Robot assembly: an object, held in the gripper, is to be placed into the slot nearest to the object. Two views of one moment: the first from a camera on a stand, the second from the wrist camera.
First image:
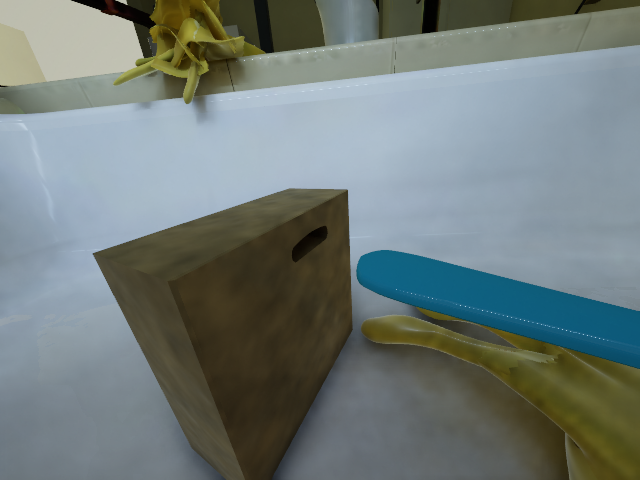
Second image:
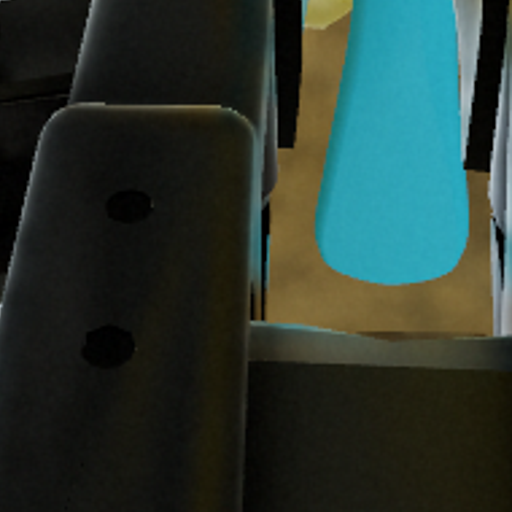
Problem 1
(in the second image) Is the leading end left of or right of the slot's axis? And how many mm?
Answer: left, 1.2 mm

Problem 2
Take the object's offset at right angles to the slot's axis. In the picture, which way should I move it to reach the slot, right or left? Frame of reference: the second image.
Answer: right

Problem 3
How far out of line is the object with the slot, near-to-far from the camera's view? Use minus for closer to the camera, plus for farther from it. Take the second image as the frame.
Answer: +7.7 mm

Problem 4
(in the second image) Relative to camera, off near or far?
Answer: Far

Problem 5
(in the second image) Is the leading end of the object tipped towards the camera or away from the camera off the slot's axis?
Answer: away

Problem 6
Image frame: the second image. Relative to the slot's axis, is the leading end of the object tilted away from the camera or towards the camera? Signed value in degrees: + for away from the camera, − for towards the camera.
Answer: 2

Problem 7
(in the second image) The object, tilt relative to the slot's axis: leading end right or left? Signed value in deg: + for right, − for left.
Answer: -8

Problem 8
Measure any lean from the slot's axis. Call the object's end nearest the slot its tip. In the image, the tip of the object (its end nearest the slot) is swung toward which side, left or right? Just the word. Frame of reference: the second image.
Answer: left
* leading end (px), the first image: (361, 261)
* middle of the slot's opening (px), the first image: (311, 240)
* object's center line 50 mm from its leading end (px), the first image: (566, 314)
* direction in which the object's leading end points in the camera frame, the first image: [-0.79, -0.17, 0.58]
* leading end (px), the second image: (387, 271)
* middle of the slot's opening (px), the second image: (419, 351)
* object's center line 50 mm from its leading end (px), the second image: (395, 126)
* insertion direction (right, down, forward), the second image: [0.18, 0.59, 0.79]
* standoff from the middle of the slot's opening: 17.1 mm
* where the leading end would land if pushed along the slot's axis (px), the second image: (400, 311)
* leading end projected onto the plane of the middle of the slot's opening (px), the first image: (318, 254)

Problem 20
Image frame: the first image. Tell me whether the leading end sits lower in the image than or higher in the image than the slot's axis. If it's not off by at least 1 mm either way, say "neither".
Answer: lower
